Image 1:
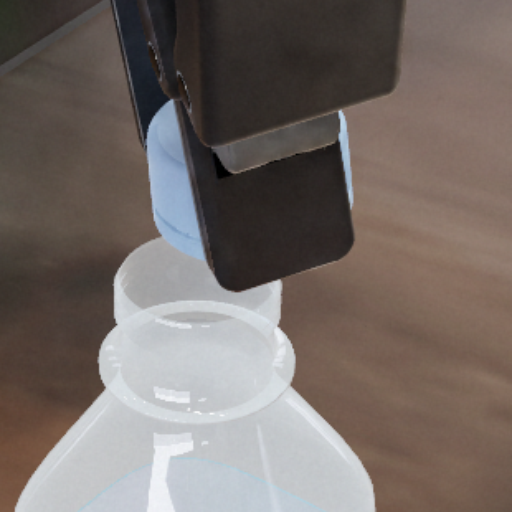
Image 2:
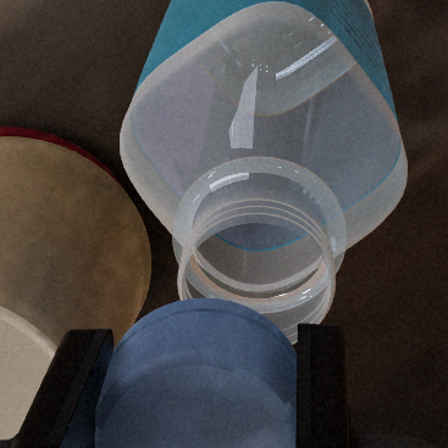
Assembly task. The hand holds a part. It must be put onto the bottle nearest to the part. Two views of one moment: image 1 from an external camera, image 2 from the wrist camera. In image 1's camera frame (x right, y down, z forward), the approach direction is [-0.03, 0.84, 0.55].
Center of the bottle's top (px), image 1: x=197, y=279
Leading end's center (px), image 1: x=253, y=207
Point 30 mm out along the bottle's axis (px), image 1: x=199, y=120
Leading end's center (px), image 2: x=205, y=388
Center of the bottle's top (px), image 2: x=256, y=287
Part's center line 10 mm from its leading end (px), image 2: x=199, y=427
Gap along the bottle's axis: 17.4 mm
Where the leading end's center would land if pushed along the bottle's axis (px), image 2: x=213, y=320
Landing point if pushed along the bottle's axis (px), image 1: x=251, y=298

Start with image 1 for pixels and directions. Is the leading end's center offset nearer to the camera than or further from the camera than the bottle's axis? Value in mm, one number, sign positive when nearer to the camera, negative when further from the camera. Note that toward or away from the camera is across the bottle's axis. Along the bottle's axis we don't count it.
+5.0

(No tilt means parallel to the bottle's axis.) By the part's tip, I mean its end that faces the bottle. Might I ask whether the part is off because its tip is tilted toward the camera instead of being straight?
No

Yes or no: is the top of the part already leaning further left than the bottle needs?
yes

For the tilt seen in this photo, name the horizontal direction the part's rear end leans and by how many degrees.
Left, 6°

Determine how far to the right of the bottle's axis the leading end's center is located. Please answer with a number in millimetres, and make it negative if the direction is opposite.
+8.5

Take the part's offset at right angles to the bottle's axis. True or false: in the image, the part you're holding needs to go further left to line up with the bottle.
True
